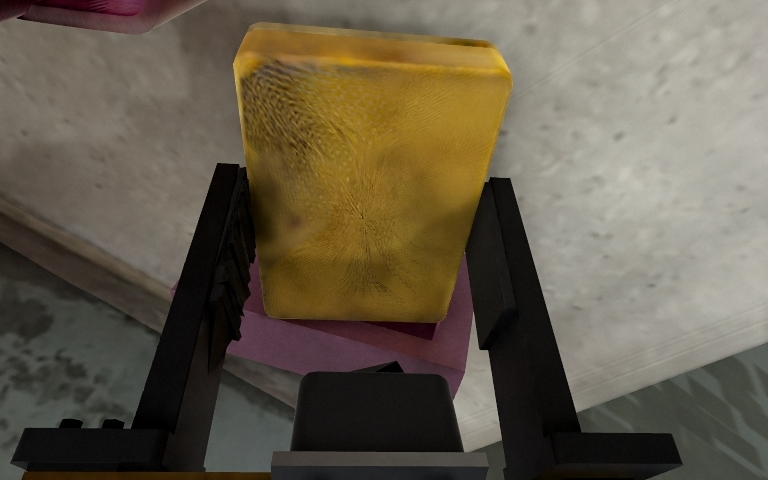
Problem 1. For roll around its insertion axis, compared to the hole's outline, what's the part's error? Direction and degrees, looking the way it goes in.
Counterclockwise 16°
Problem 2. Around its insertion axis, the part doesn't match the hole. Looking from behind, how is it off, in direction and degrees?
Counter-clockwise by 16°
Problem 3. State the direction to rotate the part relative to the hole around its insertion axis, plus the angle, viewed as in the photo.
clockwise, 16°
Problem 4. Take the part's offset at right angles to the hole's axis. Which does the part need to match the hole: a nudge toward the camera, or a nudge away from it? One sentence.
It needs a nudge away from the camera.
